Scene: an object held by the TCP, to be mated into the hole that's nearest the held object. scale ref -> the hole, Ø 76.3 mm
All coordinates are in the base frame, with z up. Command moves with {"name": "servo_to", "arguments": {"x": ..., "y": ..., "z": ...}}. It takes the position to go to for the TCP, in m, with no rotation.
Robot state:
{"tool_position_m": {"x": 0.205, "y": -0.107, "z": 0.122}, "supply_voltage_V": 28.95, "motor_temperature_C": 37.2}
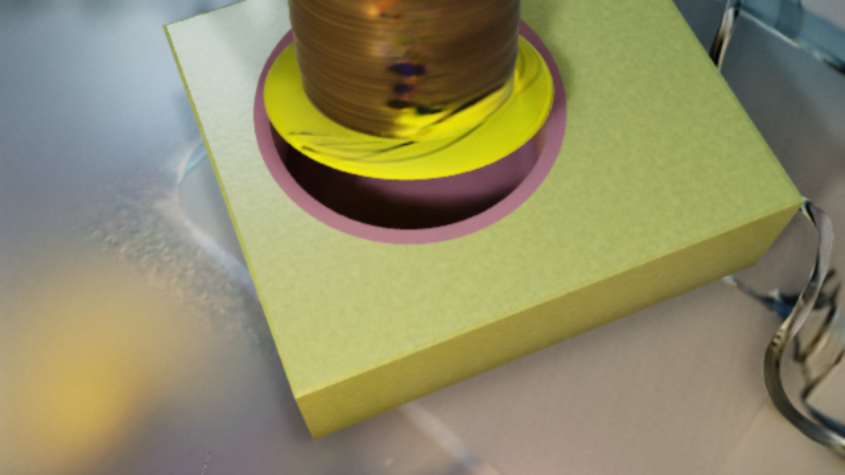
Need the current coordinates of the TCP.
{"x": 0.205, "y": -0.107, "z": 0.122}
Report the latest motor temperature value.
37.2 C
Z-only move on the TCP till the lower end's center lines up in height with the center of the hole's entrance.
{"name": "servo_to", "arguments": {"x": 0.205, "y": -0.107, "z": 0.109}}
